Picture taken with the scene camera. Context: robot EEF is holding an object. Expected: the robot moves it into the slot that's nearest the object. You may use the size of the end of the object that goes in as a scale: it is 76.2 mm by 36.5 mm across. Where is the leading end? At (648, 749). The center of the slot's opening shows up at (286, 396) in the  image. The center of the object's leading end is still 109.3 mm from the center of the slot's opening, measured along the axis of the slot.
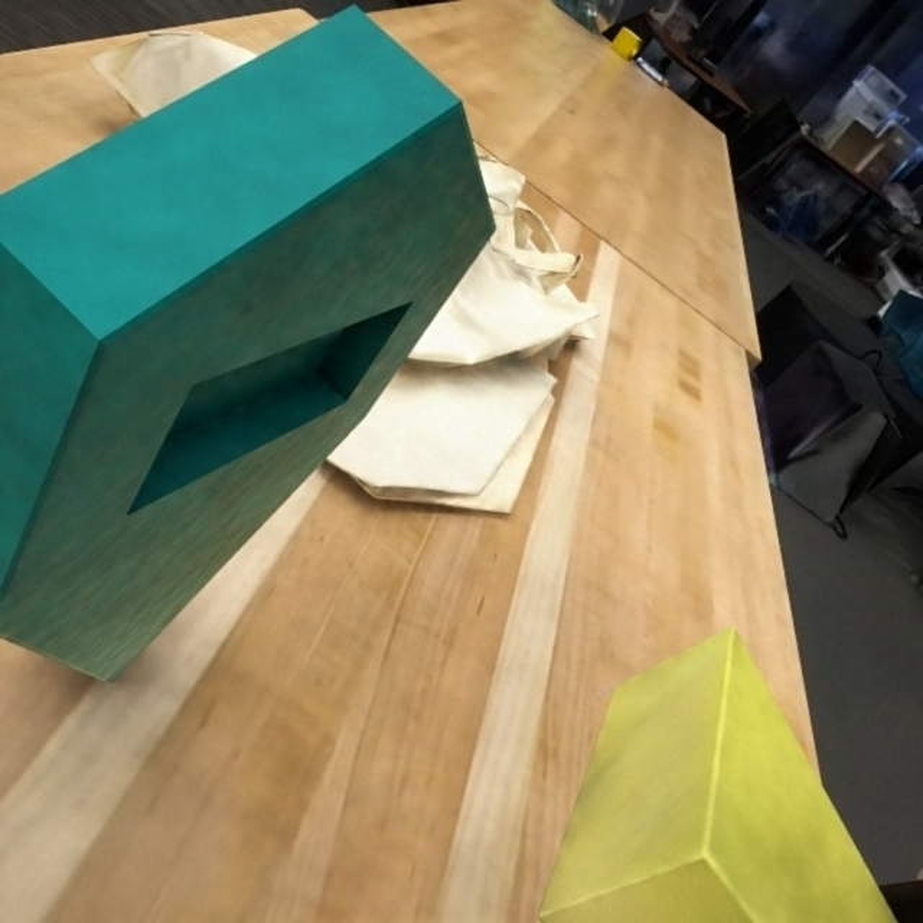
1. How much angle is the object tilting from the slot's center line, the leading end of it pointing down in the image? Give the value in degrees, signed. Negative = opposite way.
-8

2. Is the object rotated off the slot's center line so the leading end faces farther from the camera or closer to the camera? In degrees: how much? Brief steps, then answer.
If it were straight, the object would be seen about 106° from end-on
It's seen about 114° from end-on
Its back end leans 114 - 106 = 8° farther from the camera, so its leading end points closer to the camera
Answer: 8° closer

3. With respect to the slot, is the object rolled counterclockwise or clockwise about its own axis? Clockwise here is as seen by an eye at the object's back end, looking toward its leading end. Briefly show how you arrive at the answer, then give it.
Across its leading end, its midline runs from (581, 780) to (722, 716)
Matched to the slot, that would run from (584, 774) to (720, 722)
So it's rolled about 7° clockwise
Answer: Clockwise

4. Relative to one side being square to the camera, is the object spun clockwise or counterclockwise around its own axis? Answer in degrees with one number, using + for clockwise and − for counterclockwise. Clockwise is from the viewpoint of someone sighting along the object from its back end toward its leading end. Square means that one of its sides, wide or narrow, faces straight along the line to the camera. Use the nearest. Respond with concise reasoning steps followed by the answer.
Across its leading end, its midline runs from (581, 780) to (722, 716)
Square to the camera, that would run from (580, 804) to (715, 695)
So it's rolled about 30° counterclockwise
Answer: -30

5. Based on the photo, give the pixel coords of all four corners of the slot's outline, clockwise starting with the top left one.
(192, 385), (414, 300), (345, 402), (125, 516)

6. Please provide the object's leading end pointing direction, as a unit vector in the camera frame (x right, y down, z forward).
[-0.62, -0.79, -0.03]

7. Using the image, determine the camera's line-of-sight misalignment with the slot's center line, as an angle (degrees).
73

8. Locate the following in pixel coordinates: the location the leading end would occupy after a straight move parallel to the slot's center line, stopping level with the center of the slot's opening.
(286, 397)

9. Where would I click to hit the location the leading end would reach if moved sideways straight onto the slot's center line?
(649, 749)

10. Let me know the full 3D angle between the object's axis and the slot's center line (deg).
11
